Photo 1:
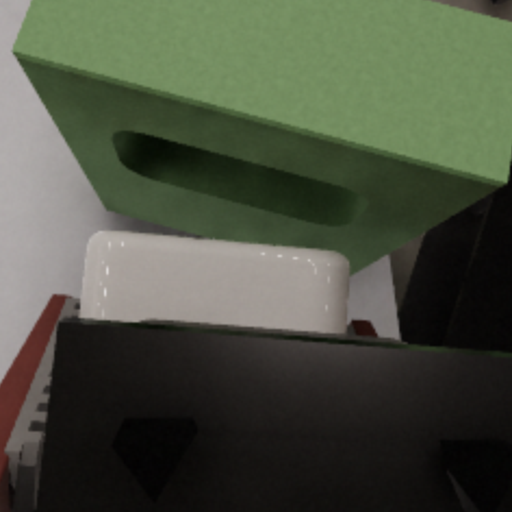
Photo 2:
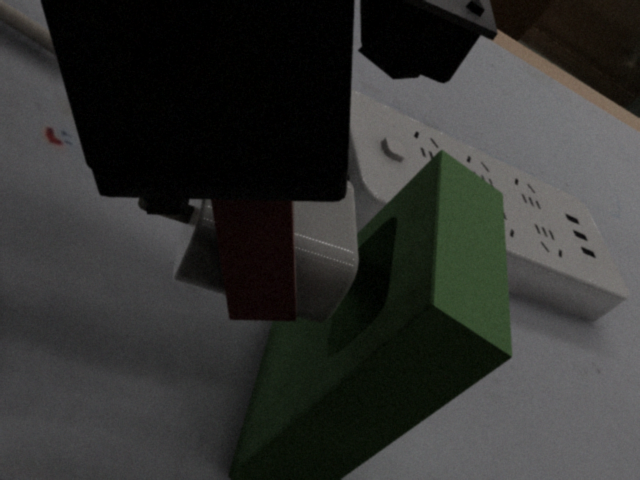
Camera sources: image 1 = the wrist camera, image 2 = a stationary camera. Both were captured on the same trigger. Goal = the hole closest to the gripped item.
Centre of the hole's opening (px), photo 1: (236, 182)
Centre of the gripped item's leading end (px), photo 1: (221, 240)
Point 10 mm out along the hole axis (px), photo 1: (224, 229)
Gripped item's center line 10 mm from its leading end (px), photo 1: (216, 294)
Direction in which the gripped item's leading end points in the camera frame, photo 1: [0.09, -0.99, 0.11]
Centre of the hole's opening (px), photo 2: (362, 283)
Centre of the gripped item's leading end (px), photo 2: (340, 251)
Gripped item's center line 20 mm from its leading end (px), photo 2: (281, 232)
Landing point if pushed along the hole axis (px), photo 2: (374, 273)
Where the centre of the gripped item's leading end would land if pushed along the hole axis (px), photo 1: (239, 174)

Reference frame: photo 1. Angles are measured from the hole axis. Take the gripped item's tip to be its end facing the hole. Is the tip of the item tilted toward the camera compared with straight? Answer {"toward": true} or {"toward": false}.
{"toward": true}

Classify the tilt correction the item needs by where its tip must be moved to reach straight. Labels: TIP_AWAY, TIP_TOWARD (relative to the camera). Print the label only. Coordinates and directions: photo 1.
TIP_AWAY

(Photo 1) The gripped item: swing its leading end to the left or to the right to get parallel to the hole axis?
Right

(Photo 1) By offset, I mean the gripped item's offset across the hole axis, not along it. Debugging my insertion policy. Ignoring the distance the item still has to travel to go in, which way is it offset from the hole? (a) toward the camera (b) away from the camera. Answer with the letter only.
a

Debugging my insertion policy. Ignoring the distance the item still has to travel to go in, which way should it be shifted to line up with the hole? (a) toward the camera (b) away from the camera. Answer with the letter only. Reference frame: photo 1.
b

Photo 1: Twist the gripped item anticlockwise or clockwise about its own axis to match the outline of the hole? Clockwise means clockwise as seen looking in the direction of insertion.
Clockwise

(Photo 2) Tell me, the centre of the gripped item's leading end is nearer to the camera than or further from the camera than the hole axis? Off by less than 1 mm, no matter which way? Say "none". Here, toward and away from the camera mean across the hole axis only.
Nearer
